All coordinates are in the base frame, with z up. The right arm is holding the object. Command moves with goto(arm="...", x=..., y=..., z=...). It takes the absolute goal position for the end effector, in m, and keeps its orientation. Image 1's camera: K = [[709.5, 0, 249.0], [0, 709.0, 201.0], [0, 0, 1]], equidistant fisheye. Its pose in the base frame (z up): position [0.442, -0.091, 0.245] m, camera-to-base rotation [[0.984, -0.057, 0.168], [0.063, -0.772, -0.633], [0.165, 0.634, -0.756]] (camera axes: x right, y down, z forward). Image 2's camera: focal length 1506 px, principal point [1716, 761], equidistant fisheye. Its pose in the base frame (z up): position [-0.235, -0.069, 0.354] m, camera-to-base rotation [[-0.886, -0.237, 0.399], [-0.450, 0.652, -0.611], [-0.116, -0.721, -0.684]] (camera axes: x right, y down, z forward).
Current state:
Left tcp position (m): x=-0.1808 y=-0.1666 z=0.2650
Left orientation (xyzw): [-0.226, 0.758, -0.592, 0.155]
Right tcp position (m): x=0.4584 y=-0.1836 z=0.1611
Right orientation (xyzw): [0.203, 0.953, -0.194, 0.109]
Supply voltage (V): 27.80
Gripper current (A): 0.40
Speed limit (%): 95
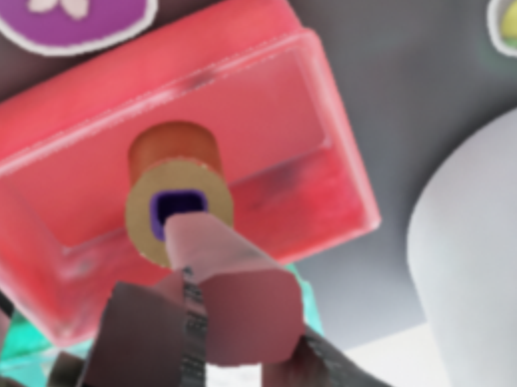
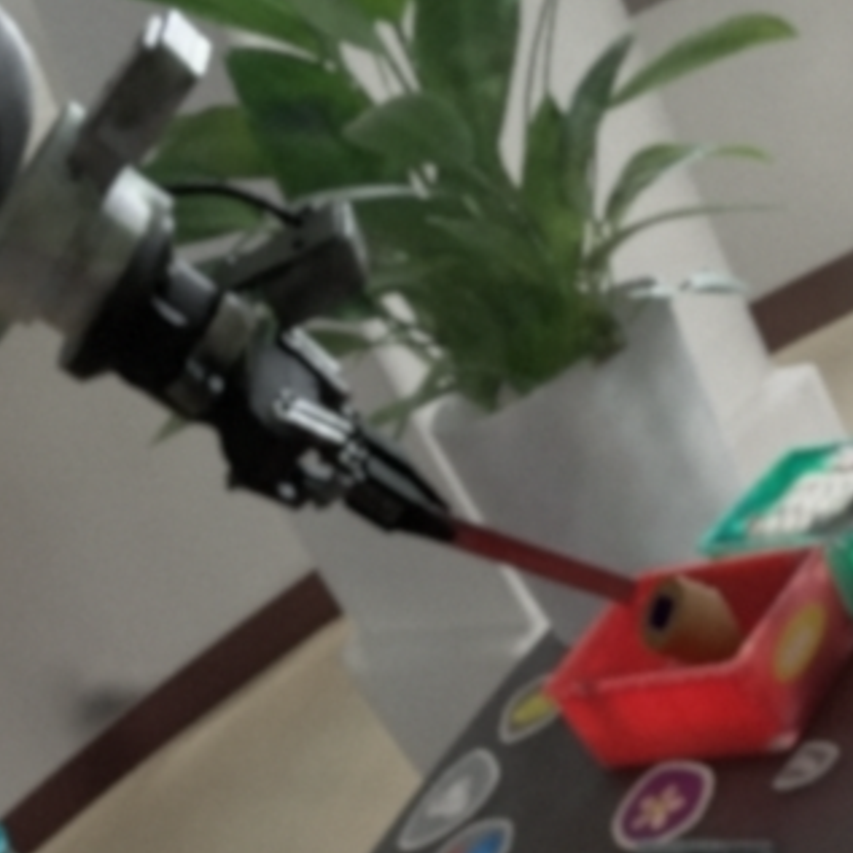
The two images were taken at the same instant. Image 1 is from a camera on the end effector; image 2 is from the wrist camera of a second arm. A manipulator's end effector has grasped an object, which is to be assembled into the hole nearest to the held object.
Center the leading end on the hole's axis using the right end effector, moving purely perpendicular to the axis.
goto(arm="right", x=0.4546, y=-0.1805, z=0.1586)
